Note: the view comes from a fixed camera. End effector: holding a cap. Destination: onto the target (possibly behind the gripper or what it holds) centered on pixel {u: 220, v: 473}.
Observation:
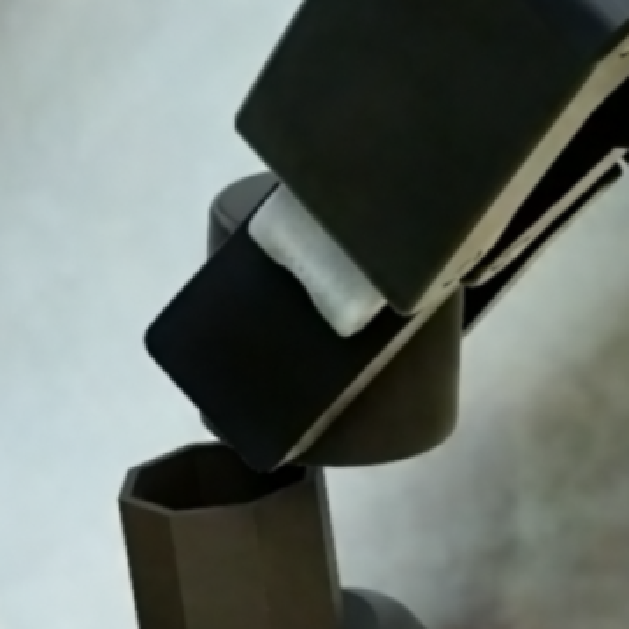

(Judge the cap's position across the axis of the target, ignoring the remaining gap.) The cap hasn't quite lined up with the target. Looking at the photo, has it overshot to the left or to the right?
It has overshot to the right.
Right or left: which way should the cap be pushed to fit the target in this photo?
It should be pushed to the left.
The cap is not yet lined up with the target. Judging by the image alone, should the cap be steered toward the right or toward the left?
Toward the left
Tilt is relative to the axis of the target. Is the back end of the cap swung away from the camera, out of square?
No
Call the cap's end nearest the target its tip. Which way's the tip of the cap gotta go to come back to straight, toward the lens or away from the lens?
Toward
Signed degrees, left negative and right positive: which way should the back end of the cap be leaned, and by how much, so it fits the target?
-9°
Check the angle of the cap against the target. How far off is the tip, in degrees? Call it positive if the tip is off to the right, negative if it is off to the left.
-9°
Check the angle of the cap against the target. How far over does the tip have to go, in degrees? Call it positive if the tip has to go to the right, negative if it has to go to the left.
+9°
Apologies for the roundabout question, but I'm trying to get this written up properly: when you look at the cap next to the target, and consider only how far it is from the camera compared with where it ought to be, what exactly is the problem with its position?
It's too close to the camera
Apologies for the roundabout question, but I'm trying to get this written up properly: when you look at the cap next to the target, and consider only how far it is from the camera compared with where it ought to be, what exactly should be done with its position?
Move it farther from the camera
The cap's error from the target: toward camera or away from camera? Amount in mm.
Toward camera, 3.9 mm.
